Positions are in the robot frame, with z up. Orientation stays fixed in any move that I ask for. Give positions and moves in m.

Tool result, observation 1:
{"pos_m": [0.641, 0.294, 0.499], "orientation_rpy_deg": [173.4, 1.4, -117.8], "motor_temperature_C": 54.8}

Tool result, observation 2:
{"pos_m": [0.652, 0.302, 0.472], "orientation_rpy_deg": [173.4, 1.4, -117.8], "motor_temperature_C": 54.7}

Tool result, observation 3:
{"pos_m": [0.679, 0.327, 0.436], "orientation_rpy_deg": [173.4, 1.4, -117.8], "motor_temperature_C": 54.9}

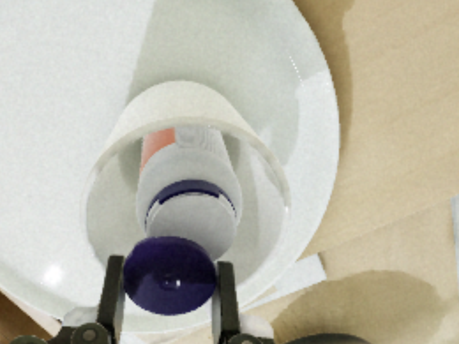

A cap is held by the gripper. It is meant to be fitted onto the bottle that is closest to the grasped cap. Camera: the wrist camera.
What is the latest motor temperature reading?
54.9 C

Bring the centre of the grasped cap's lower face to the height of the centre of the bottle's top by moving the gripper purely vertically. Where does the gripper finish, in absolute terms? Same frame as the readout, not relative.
[0.679, 0.327, 0.424]

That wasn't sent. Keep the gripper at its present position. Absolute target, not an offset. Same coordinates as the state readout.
[0.679, 0.327, 0.436]

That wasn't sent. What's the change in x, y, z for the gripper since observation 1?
[0.038, 0.033, -0.063]
